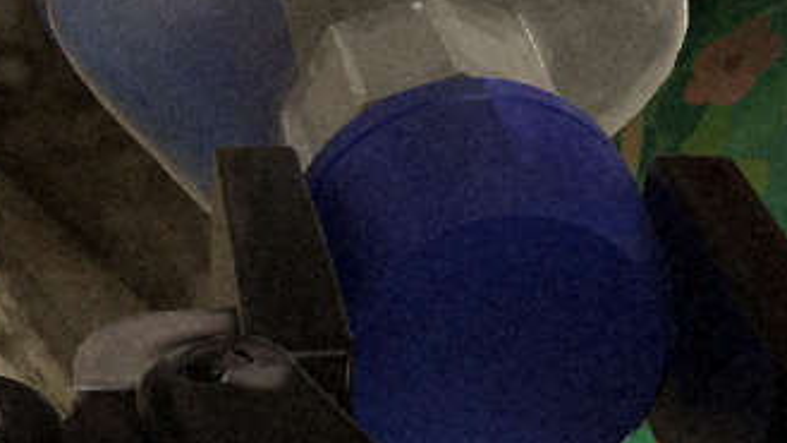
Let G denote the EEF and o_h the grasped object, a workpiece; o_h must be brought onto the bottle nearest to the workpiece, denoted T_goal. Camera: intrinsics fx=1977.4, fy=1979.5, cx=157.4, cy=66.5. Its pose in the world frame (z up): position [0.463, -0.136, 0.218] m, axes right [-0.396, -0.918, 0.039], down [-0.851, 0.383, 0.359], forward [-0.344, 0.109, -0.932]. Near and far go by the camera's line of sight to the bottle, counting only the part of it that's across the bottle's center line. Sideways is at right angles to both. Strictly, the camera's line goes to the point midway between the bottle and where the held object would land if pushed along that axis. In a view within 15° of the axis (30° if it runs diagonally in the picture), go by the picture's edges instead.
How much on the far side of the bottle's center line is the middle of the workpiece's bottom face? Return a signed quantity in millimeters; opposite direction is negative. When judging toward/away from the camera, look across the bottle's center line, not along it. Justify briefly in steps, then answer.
Leading end at x=458, y=240, bottle at x=444, y=193
Gap along the axis ≈ 2.2 mm
Pushed straight on, it lands at x=454, y=229
Its miss has a component of 36.6 px farther from the camera
Scale that way ≈ 10.08 px/mm
Offset = 36.6 / 10.08 = 3.6 mm
Final answer: +3.6
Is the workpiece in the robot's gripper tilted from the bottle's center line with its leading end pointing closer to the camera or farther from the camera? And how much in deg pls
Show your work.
Leading end at x=458, y=240
20 mm back along its center line: x=503, y=350
If it were straight, that would be at x=504, y=352
The difference has a component of 2.3 px closer to the camera
At about 11.05 px/mm, that's 2.3 / 11.05 = 0.2 mm
Its tail end leans asin(0.2 / 20) = 1° that way, so its leading end points farther from the camera
Final answer: 1 deg farther
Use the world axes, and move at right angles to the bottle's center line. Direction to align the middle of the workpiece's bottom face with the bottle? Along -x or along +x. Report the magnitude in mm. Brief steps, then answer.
Move right ≈ 0.4 mm, along [0.00, -1.00, 0.00]
Move farther from the camera ≈ -3.6 mm, along [-1.00, 0.00, 0.00]
x: 0.4 × 0.0 + -3.6 × -1.0 = 3.6 mm
Final answer: 3.6 mm +x
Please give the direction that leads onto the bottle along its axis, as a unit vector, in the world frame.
[0.00, 0.00, -1.00]
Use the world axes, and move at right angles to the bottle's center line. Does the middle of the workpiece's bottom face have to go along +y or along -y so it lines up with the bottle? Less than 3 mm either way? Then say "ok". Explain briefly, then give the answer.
Move right ≈ 0.4 mm, along [0.00, -1.00, 0.00]
Move farther from the camera ≈ -3.6 mm, along [-1.00, 0.00, 0.00]
y: 0.4 × -1.0 + -3.6 × 0.0 = -0.4 mm
Final answer: ok
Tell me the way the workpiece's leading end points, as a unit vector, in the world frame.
[-0.01, 0.00, -1.00]
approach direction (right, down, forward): [-0.04, -0.36, 0.93]
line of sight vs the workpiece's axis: 28 deg
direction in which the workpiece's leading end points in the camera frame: [-0.03, -0.35, 0.94]
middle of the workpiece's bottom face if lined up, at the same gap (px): x=449, y=204
